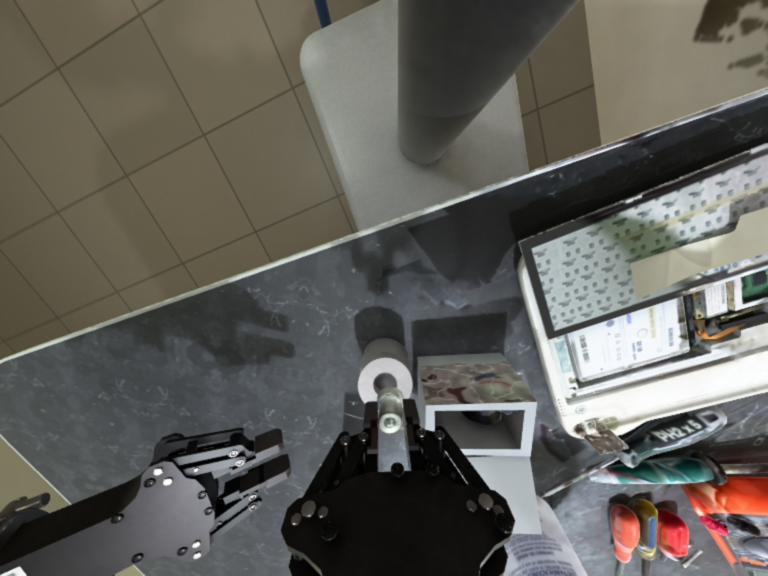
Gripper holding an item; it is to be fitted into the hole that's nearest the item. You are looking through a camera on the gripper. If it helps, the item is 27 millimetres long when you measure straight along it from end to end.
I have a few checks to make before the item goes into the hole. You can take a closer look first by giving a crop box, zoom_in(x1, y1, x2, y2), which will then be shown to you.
zoom_in(320, 370, 420, 470)
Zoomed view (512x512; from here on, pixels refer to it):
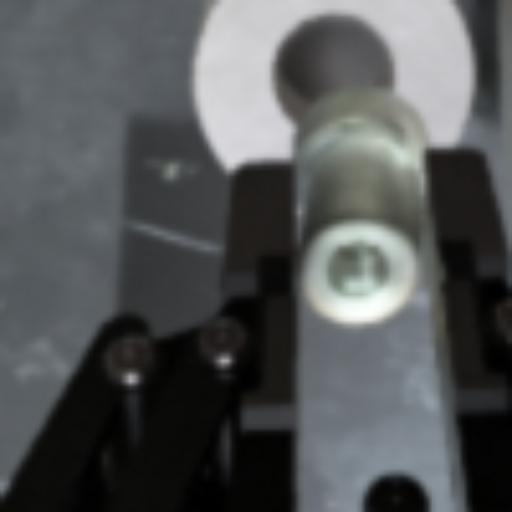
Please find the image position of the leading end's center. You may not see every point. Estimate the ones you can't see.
[361, 146]
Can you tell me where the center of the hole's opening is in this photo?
[334, 77]
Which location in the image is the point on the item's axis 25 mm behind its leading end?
[375, 273]
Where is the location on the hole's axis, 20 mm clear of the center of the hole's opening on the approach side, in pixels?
[340, 123]
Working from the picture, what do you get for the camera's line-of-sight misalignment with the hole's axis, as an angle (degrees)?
20 deg
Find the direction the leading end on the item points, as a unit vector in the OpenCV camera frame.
[-0.04, -0.21, 0.98]
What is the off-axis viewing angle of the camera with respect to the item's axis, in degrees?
36 deg
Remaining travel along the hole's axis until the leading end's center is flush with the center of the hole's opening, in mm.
36.2 mm
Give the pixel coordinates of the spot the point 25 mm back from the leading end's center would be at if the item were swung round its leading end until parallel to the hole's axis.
[375, 230]
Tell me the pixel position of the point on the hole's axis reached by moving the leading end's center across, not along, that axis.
[346, 168]
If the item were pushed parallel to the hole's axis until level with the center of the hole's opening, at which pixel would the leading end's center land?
[347, 58]
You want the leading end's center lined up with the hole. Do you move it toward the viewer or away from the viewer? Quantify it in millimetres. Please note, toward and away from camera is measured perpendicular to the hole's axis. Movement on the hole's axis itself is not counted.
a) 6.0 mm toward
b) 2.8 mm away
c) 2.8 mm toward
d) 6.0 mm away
b
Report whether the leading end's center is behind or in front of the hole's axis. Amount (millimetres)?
In front, 2.8 mm
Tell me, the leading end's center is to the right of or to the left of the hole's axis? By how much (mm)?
Right, 2.6 mm
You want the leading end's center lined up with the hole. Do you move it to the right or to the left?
Left
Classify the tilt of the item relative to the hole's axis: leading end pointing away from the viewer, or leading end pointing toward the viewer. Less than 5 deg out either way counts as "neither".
Toward
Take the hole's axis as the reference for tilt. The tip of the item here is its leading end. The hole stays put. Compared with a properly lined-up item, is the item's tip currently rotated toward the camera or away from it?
The tip is rotated 13° toward the camera.
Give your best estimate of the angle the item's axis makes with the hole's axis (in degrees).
13 deg
